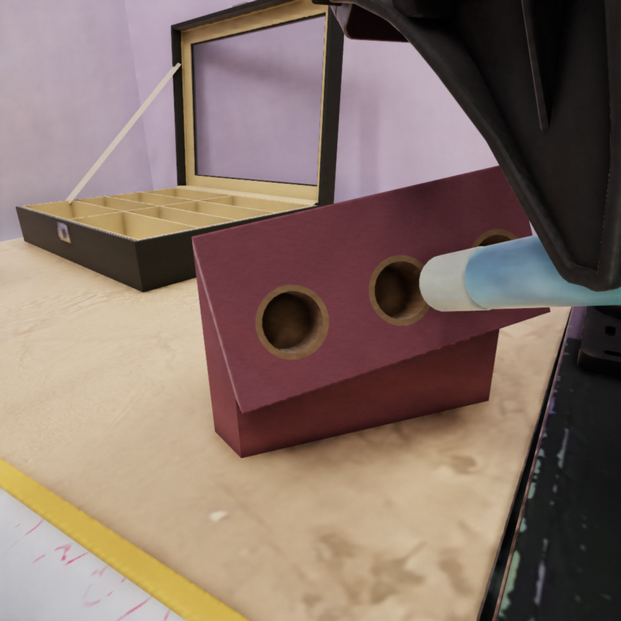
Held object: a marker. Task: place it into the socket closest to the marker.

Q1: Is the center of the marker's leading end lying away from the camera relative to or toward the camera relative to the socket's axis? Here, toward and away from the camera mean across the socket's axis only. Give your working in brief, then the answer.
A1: Leading end at (440, 283), socket at (401, 290)
Gap along the axis ≈ 17.7 mm
Pushed straight in, it lands at (418, 286)
Its miss has a component of 16.5 px away from the camera
Scale that way ≈ 2.28 px/mm
Offset = 16.5 / 2.28 = 7.2 mm
Answer: Away
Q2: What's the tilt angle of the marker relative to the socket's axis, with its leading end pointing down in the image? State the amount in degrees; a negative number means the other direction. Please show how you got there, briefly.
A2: Leading end at (440, 283)
30 mm back along its center line: (500, 276)
If it were straight, that would be at (492, 277)
The difference has a component of 0.8 px up in the image
At about 3.31 px/mm, that's 0.8 / 3.31 = 0.2 mm
Its tail end leans asin(0.2 / 30) = 0° that way
Answer: 0
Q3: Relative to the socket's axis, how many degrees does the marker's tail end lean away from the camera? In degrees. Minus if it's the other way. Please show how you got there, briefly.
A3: Leading end at (440, 283)
30 mm back along its center line: (500, 276)
If it were straight, that would be at (492, 277)
The difference has a component of 8.8 px away from the camera
At about 2.88 px/mm, that's 8.8 / 2.88 = 3.1 mm
Its tail end leans asin(3.1 / 30) = 6° that way, so its leading end points toward the camera
Answer: 6
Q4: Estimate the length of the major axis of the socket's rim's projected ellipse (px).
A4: 59 px
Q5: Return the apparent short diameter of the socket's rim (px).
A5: 54 px
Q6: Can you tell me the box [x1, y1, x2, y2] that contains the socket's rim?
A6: [374, 261, 428, 319]
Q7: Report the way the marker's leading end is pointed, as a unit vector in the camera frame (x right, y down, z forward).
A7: [-0.33, 0.02, 0.94]
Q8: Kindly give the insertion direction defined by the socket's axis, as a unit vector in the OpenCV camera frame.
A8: [-0.24, 0.00, 0.97]
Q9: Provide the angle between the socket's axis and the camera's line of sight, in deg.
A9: 25 degrees
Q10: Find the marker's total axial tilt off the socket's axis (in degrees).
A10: 6 degrees
